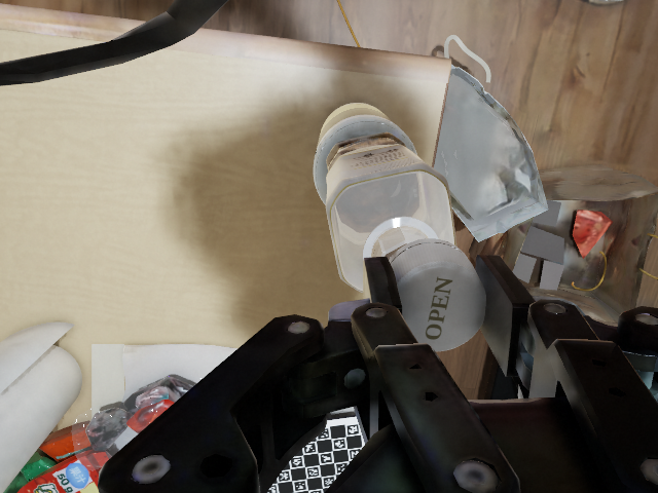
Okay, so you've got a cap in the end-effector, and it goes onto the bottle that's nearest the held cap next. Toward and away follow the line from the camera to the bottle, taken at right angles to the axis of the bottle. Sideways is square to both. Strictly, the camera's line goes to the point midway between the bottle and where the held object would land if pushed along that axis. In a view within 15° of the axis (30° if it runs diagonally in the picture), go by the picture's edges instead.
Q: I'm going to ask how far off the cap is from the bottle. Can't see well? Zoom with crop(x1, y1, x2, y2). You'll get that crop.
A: crop(330, 170, 520, 360)
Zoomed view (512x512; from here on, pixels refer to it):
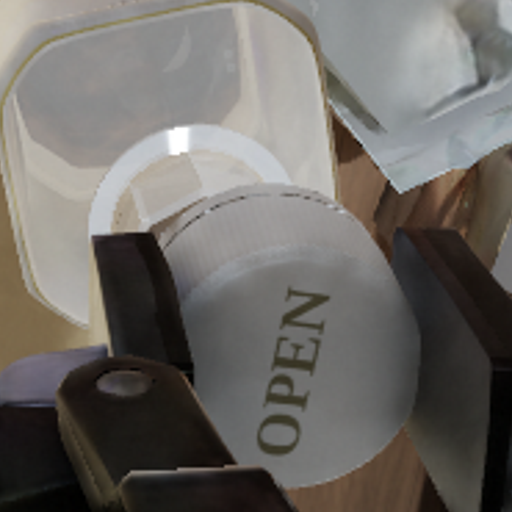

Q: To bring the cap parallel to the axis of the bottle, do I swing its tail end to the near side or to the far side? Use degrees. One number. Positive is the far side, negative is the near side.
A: 0.6

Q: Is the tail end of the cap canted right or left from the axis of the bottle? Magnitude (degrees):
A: Left, 0.4°

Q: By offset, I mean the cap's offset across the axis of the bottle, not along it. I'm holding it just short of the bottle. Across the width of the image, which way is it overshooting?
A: To the right.

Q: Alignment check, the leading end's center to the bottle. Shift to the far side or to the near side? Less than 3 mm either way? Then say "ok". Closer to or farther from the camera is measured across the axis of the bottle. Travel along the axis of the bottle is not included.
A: Far side

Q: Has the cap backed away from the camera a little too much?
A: No

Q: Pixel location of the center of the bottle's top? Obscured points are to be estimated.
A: (212, 273)

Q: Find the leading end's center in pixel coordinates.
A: (261, 302)

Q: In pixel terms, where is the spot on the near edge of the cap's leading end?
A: (213, 193)

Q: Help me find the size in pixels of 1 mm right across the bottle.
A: 7.1

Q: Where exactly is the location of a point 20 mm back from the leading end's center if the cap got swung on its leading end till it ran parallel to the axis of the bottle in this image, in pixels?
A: (293, 368)

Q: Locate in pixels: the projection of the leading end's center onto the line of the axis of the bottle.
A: (240, 339)

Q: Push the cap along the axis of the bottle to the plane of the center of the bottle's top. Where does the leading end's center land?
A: (231, 239)
